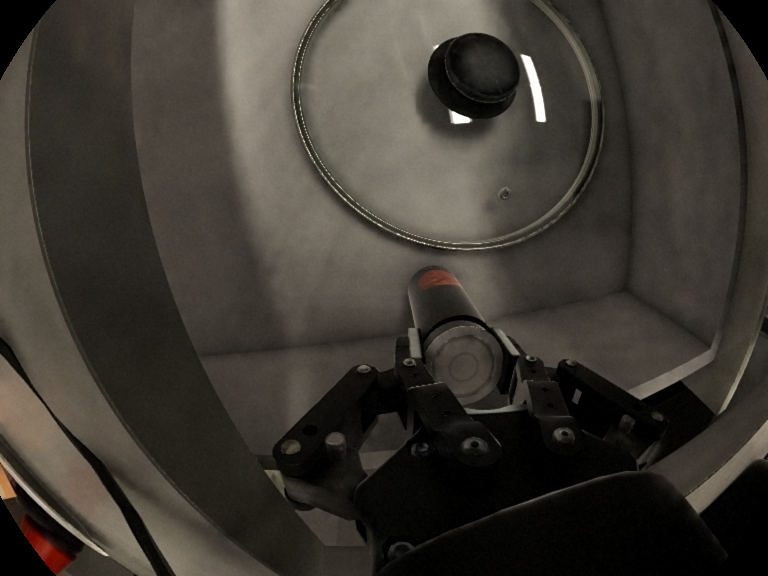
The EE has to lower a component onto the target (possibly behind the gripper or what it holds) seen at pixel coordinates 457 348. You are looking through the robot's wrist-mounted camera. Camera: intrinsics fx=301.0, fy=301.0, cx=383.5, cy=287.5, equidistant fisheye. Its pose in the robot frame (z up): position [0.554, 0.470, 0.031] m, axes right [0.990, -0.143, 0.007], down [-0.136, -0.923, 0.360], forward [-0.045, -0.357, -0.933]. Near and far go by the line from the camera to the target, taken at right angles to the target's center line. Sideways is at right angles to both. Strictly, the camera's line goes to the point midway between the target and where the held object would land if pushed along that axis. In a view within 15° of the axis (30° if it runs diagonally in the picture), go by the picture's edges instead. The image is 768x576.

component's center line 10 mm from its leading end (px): (462,365)
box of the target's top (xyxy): [420, 315, 493, 378]
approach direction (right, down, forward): [-0.01, -0.36, 0.93]
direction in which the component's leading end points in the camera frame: [0.03, -0.09, 1.00]
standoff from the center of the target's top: 8.6 mm
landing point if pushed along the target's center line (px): (454,349)
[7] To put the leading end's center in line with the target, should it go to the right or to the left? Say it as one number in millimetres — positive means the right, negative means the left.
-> 1.7
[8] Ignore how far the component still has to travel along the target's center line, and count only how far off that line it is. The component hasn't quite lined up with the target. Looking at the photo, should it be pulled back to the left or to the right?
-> It should be pulled back to the right.
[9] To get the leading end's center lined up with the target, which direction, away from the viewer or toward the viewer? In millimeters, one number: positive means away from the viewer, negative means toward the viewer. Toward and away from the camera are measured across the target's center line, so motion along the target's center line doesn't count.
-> -0.1
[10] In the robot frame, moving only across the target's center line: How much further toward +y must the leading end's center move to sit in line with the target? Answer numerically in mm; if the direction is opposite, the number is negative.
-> 0.5
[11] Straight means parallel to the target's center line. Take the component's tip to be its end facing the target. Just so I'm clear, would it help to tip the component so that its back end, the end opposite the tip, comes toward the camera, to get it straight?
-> No
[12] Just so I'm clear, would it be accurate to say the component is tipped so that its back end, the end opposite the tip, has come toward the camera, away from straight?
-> Yes
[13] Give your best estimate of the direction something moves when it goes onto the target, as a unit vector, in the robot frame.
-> [0.00, 0.00, -1.00]
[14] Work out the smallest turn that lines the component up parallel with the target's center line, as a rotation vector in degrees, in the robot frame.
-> [16, 0, 0]
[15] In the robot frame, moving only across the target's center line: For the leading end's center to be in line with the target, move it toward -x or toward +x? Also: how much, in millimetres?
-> 1.6 mm +x
